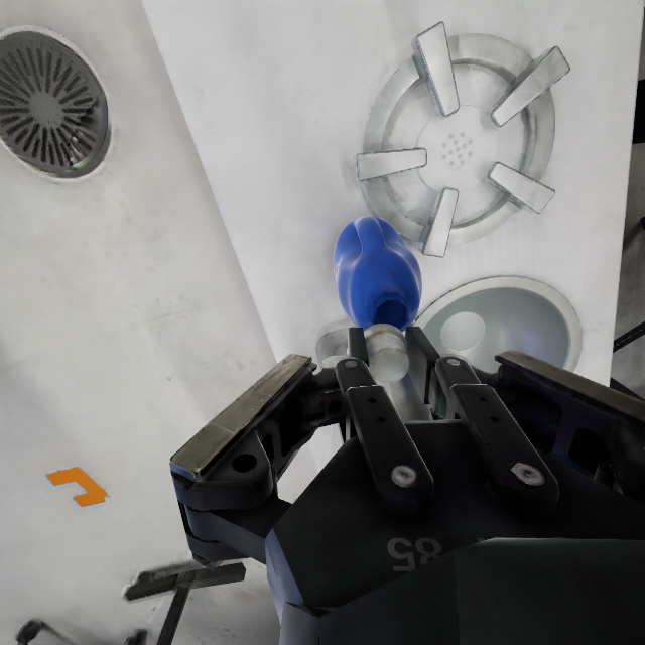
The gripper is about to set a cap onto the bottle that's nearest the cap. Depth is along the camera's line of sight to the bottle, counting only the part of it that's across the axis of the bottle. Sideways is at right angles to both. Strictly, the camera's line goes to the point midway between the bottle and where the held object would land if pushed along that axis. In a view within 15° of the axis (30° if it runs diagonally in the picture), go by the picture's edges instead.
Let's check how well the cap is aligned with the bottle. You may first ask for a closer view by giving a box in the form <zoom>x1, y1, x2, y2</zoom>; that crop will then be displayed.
<zoom>320, 270, 440, 390</zoom>
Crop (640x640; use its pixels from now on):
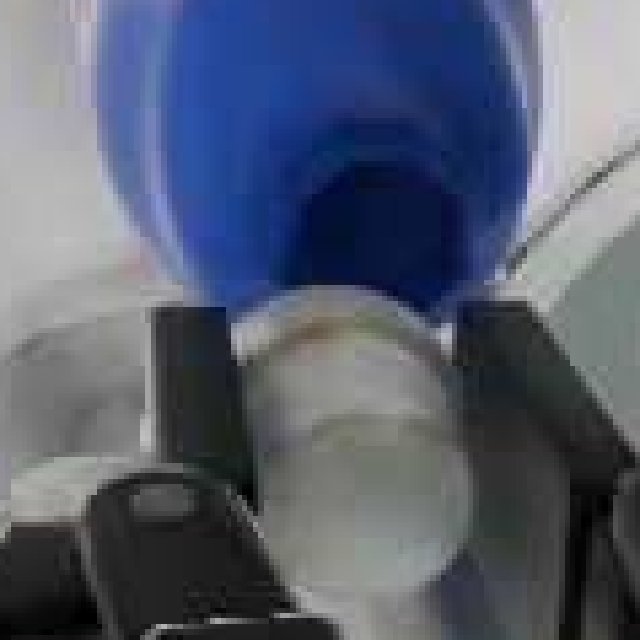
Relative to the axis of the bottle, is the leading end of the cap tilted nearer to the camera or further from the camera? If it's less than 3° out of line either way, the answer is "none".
Further
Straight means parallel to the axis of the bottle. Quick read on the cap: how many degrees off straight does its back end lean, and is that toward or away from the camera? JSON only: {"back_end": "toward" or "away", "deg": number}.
{"back_end": "toward", "deg": 4}
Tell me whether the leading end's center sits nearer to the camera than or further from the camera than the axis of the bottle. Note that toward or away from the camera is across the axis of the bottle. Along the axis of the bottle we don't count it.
Further
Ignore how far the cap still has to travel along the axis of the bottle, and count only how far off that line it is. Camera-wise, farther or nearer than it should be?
Farther
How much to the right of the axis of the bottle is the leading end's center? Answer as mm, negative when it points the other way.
-10.4
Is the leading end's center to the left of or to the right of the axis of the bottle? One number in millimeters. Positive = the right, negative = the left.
-10.4
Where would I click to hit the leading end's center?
(325, 400)
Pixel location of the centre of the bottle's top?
(379, 239)
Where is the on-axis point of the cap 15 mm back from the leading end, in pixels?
(349, 466)
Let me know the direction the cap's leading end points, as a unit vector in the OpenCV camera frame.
[0.02, -0.34, 0.94]
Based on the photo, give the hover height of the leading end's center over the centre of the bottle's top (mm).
3.4 mm
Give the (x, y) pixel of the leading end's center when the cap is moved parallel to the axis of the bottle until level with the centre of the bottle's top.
(320, 384)
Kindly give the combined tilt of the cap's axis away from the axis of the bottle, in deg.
4°
